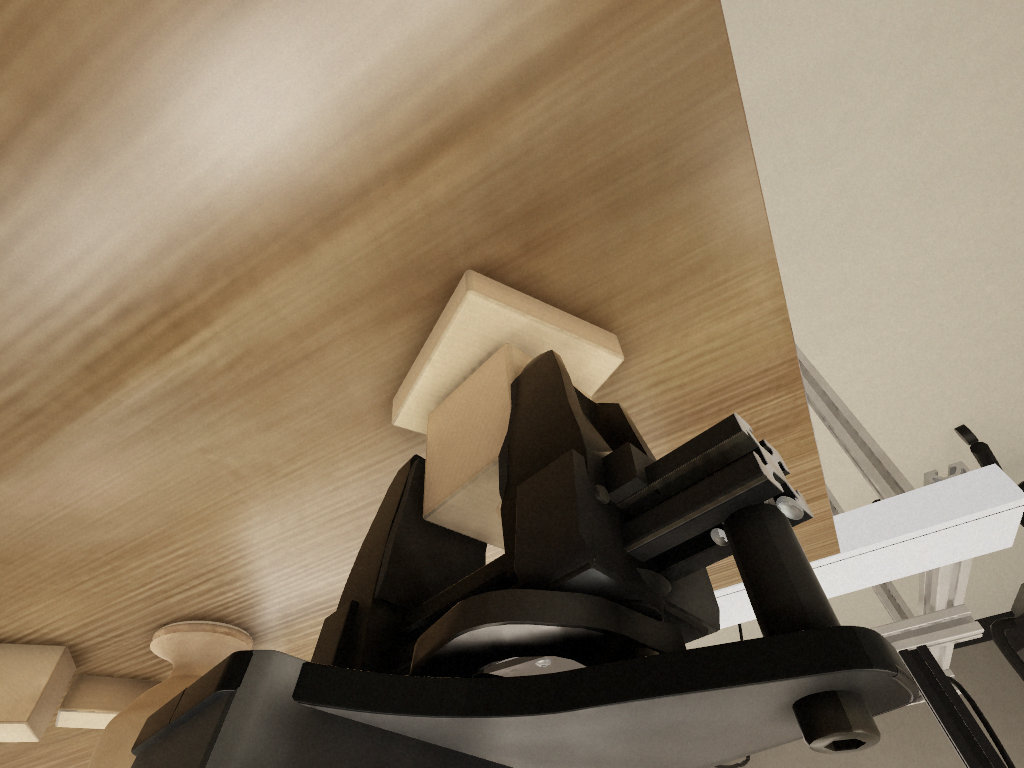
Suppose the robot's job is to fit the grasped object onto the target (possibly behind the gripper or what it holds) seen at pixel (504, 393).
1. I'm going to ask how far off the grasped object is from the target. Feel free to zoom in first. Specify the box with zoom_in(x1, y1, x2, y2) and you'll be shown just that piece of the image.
zoom_in(270, 150, 720, 600)
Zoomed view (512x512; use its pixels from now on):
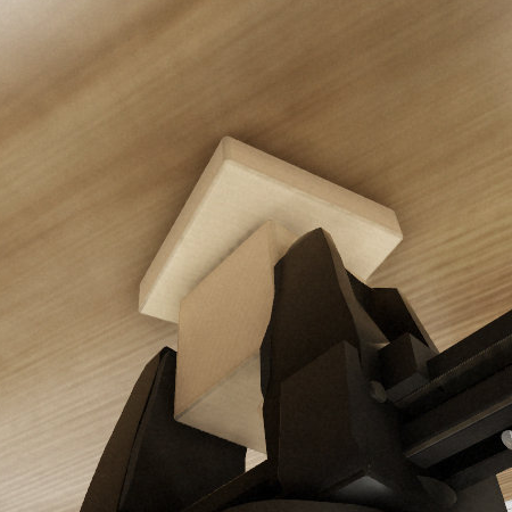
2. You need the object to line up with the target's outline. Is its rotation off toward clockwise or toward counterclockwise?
It's off toward clockwise.
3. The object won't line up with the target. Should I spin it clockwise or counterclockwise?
Spin it 12° counterclockwise.
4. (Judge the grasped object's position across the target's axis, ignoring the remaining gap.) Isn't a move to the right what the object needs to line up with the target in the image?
No
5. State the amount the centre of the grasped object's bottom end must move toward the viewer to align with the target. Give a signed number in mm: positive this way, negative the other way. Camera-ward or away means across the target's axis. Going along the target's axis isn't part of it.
1.9
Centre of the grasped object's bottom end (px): (272, 292)
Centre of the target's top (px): (266, 276)
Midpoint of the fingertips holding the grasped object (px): (261, 323)
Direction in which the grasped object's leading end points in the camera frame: [-0.09, -0.68, 0.73]
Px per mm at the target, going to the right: 4.5
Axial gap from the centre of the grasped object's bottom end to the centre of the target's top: 3.1 mm
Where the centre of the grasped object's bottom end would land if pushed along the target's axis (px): (271, 282)
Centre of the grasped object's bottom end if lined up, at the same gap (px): (267, 286)
